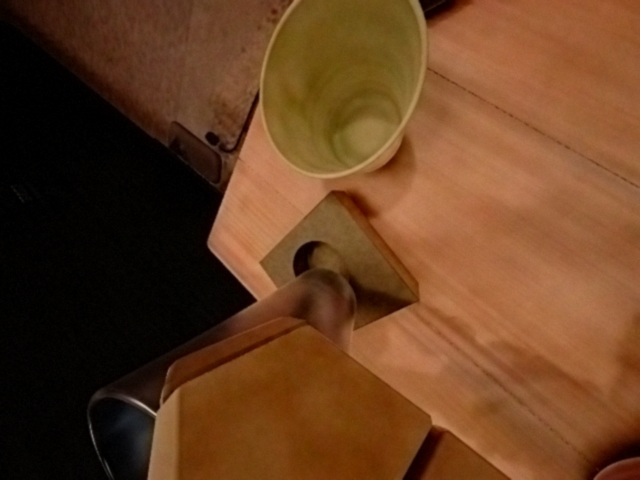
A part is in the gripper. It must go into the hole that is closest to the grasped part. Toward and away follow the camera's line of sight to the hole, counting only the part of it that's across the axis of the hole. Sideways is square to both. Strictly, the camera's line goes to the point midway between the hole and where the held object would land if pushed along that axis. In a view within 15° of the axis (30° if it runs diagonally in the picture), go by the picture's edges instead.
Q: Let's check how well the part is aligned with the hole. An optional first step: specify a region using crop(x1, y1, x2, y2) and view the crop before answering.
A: crop(220, 180, 420, 380)
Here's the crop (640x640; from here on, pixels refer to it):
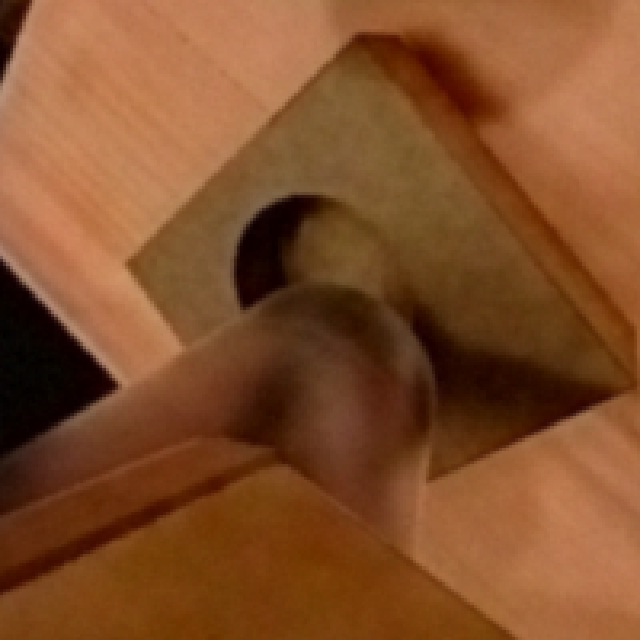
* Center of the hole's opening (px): (317, 291)
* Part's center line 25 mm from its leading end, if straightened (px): (284, 435)
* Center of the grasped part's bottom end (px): (335, 374)
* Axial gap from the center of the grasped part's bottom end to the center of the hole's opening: 27.1 mm
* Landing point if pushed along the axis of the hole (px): (375, 326)
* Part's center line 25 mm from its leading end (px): (294, 438)
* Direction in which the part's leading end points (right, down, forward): [0.35, -0.23, 0.91]
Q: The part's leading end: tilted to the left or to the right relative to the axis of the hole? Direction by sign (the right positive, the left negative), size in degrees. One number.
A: -3.7
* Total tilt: 4.7 deg
